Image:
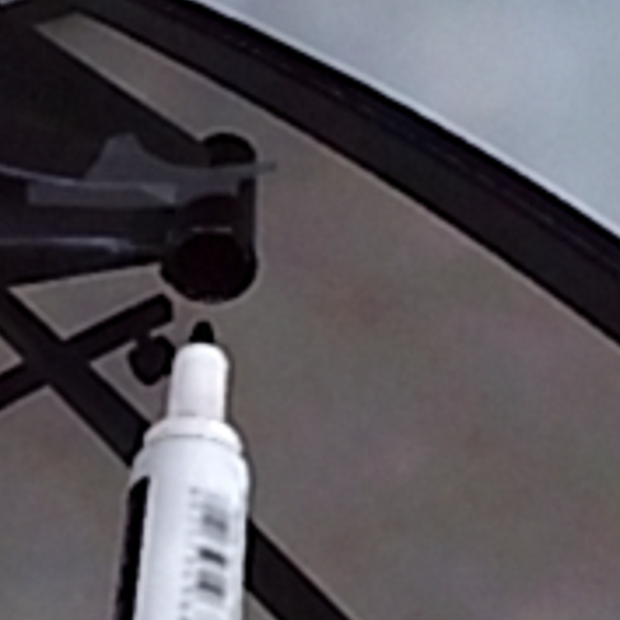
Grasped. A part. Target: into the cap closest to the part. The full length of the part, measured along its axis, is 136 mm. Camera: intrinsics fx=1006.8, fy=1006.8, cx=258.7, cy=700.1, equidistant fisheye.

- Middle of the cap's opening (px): (209, 266)
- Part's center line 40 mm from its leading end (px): (182, 557)
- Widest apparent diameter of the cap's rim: 78 px
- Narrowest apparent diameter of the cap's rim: 64 px
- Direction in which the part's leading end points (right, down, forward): [0.04, -0.92, 0.39]
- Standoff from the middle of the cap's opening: 10.3 mm
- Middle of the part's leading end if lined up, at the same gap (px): (204, 304)
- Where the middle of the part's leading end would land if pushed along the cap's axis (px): (208, 283)

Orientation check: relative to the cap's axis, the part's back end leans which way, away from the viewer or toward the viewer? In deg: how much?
Away, 10 degrees

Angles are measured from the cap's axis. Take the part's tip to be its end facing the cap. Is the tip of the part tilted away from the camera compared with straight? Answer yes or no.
no

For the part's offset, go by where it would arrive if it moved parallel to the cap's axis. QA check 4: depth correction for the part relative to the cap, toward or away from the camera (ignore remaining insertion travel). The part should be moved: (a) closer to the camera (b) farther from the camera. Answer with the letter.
a

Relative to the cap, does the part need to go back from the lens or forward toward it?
Forward toward the lens, 3.2 mm.
